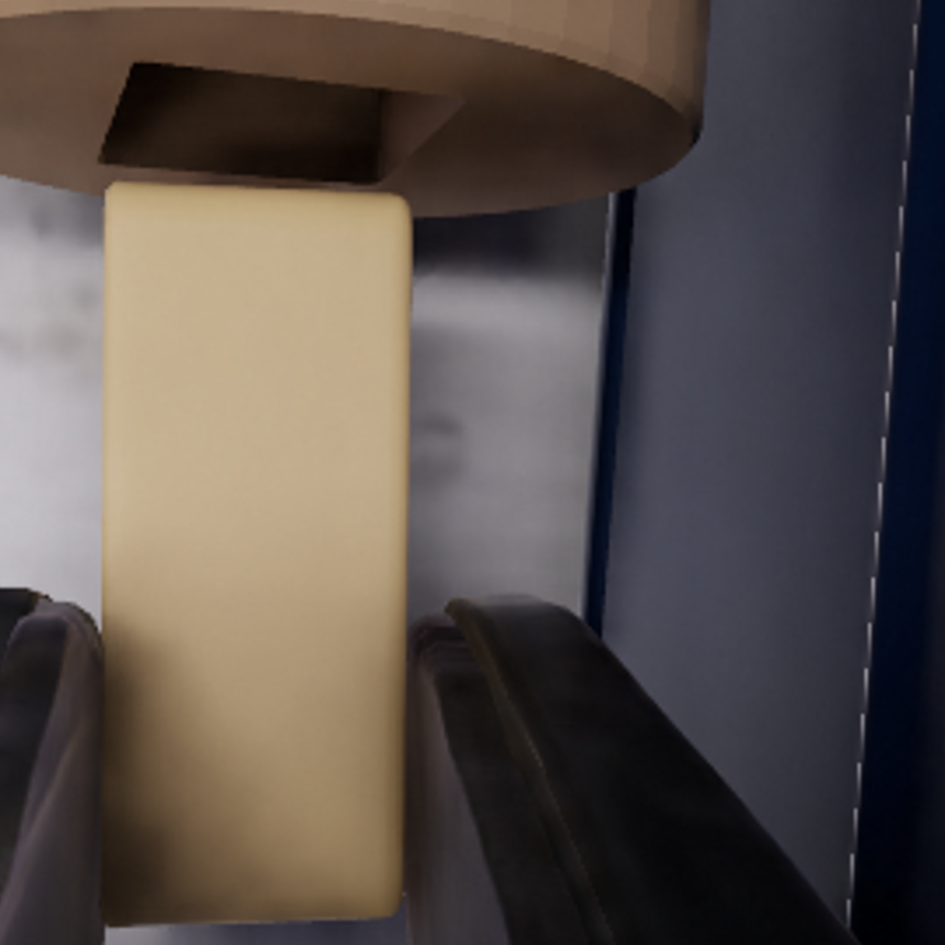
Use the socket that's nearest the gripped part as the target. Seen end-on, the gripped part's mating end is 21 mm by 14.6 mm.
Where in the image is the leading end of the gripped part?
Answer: [263, 209]
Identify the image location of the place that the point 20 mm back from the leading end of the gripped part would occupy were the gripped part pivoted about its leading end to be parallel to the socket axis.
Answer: [235, 595]
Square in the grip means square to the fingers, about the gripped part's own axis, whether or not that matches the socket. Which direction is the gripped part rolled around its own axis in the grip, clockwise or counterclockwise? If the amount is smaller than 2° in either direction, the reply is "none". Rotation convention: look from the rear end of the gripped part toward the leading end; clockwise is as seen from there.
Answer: Counterclockwise
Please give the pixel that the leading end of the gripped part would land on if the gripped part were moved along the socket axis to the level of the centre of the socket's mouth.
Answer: [267, 151]
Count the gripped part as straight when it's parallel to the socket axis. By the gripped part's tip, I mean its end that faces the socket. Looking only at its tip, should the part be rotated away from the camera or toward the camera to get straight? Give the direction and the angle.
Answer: Away from the camera, 2°
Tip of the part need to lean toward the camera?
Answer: No
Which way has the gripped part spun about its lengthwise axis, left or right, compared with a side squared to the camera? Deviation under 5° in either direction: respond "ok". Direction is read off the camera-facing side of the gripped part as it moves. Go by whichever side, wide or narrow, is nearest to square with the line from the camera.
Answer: ok
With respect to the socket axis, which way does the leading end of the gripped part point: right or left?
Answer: Left
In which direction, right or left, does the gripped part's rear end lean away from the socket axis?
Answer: Right
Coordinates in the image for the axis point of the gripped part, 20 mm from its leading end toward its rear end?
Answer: [261, 596]
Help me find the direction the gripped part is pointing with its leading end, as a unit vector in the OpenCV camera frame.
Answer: [0.00, -1.00, -0.03]
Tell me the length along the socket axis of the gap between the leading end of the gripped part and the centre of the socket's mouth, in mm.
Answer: 3.0
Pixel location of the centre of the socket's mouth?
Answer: [266, 133]
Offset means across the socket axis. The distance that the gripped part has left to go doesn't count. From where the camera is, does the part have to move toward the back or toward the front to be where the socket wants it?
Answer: front
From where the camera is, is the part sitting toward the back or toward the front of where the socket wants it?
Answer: back
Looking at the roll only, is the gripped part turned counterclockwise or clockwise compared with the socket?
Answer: Counterclockwise
